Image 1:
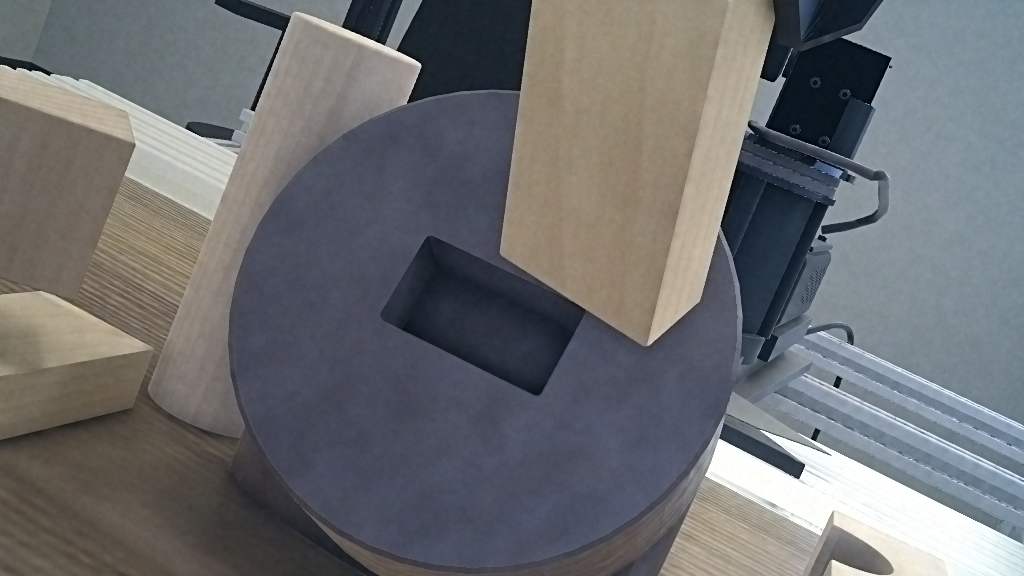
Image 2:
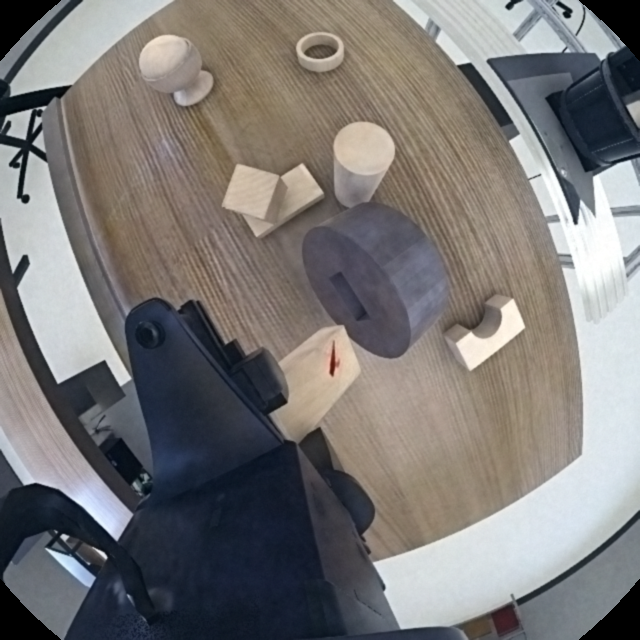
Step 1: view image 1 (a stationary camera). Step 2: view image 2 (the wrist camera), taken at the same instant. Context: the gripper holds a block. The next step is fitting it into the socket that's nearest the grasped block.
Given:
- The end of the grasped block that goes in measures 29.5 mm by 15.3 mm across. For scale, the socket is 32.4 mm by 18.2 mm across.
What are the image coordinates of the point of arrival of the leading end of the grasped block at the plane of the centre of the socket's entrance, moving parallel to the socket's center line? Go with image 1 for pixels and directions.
[599, 330]
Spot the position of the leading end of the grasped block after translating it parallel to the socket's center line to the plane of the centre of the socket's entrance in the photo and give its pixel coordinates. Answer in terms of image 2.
[372, 324]
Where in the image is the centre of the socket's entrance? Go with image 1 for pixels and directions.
[482, 313]
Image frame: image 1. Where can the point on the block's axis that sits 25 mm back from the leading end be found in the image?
[624, 153]
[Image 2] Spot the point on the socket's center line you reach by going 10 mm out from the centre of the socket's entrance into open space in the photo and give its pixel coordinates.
[336, 306]
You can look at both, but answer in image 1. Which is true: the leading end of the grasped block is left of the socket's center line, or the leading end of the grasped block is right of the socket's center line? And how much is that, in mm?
20.1 mm right
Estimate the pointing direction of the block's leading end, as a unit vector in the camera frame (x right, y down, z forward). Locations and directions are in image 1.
[-0.11, 0.73, 0.67]
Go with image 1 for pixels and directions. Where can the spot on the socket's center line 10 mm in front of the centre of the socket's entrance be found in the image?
[477, 292]
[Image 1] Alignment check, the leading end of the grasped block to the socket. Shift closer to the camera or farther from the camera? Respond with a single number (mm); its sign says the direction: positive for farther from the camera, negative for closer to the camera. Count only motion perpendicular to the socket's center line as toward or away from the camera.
6.0
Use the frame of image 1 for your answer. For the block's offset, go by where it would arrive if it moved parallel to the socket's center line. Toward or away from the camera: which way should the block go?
Away from the camera
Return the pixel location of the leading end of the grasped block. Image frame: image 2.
[342, 349]
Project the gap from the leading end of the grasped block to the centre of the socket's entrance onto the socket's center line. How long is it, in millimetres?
23.6 mm
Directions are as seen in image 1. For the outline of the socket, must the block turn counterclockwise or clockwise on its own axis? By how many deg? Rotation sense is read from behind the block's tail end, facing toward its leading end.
12° counterclockwise
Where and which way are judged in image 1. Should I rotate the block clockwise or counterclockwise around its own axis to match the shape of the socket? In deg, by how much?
12° counterclockwise
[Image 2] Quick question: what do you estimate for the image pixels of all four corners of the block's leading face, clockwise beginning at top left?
[322, 327], [344, 323], [362, 371], [340, 371]
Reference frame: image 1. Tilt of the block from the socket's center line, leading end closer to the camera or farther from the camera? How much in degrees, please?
24° closer
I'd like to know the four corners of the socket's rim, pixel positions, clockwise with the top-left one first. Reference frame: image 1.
[428, 233], [587, 309], [539, 397], [377, 317]
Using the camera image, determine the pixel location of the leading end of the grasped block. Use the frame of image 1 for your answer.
[598, 279]
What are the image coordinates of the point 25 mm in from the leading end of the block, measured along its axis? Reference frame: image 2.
[316, 374]
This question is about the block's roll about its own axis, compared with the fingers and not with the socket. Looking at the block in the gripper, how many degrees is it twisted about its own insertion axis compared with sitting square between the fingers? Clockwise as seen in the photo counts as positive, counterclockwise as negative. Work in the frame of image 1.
11°
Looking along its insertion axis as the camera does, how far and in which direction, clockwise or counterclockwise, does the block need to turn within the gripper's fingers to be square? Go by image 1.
It needs to turn 11° counterclockwise in the fingers.
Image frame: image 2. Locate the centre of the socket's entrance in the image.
[349, 297]
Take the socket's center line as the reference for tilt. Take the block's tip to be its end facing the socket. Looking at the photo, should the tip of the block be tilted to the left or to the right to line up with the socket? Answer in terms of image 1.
To the right.
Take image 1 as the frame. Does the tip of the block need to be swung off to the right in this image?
Yes.
